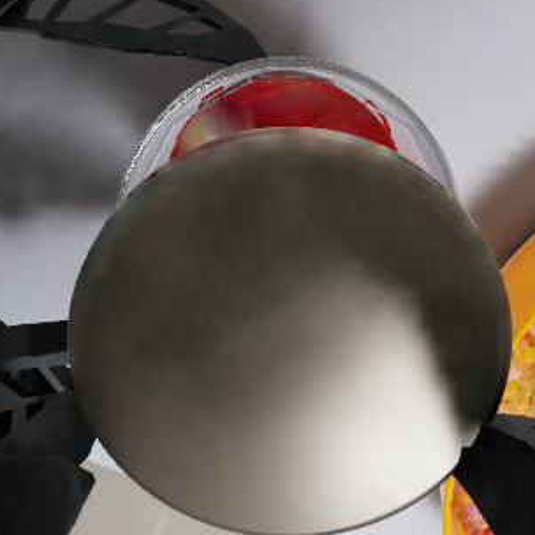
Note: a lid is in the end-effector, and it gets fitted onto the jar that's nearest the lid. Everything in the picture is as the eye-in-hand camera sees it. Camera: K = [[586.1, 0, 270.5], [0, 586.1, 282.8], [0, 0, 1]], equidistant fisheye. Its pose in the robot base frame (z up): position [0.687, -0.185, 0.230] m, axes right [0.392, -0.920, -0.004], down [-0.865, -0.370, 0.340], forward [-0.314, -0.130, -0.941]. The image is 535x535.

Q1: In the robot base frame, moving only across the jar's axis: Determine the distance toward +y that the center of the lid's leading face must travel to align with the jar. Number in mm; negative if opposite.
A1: 5.1

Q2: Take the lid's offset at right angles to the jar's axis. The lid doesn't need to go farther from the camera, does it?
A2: No, it doesn't.

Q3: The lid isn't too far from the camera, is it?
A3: Yes, it is.

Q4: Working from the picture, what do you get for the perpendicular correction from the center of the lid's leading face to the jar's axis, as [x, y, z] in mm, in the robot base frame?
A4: [13.1, 5.1, 0.0]

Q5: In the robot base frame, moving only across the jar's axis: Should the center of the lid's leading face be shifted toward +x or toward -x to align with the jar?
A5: +x

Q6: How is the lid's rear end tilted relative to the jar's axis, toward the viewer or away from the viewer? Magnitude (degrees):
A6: 0°

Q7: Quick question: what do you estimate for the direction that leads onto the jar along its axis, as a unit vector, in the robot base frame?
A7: [0.00, 0.00, -1.00]
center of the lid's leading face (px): (289, 350)
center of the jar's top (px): (289, 243)
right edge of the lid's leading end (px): (502, 334)
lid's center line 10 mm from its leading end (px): (290, 375)
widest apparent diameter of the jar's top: 351 px
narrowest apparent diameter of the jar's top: 336 px
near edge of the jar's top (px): (275, 60)
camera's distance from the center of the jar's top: 13.4 cm
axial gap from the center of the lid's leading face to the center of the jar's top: 26.7 mm
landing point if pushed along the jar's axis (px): (287, 300)
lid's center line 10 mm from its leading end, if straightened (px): (291, 375)
